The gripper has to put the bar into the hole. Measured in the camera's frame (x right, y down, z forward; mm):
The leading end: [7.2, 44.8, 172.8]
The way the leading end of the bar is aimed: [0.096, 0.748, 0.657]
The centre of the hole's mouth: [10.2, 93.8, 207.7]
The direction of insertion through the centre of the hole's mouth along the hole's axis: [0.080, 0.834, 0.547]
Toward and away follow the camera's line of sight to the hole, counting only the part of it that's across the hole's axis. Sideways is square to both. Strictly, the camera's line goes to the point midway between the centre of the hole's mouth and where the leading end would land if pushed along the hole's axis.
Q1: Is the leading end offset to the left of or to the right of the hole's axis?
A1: right

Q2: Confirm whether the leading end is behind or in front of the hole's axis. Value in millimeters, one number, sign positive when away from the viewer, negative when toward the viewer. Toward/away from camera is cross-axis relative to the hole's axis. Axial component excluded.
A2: -2

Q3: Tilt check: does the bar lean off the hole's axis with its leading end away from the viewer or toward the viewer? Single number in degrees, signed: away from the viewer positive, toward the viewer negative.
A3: 8

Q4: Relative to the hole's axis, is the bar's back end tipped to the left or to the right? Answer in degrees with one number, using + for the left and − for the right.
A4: 1
